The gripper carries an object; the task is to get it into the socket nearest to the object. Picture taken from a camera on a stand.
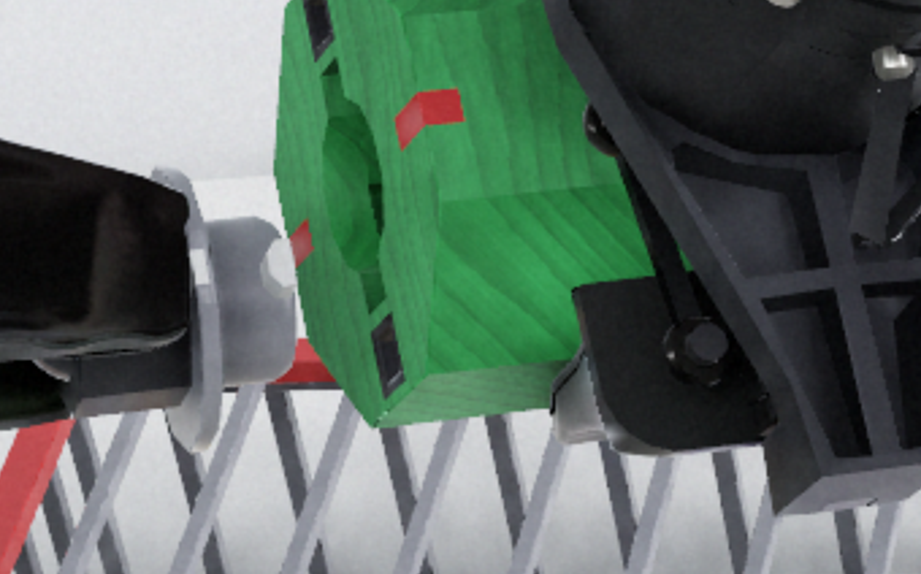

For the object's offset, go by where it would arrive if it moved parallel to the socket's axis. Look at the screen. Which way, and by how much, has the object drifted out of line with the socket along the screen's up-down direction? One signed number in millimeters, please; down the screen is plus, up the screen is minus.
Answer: +14.9 mm
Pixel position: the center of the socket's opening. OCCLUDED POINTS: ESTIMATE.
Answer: (353, 184)
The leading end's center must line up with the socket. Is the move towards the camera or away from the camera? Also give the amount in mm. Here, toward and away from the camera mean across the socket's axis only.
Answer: 5.0 mm away
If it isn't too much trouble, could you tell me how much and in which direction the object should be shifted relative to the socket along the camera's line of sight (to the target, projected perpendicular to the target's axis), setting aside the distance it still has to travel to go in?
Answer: 5.0 mm away from the camera
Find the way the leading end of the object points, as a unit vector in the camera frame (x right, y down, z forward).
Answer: [0.98, -0.12, 0.18]
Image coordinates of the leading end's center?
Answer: (280, 296)
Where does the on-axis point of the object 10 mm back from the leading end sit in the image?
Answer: (211, 304)
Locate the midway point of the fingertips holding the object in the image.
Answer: (163, 305)
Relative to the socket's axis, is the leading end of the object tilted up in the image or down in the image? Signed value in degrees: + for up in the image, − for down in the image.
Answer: 0
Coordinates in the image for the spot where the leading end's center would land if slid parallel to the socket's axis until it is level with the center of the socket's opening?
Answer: (376, 285)
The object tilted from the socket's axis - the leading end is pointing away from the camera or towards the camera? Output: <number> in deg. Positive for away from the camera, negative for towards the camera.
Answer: -6
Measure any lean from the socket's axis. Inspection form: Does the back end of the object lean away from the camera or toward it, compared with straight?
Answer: The back end leans 6° away from the camera.
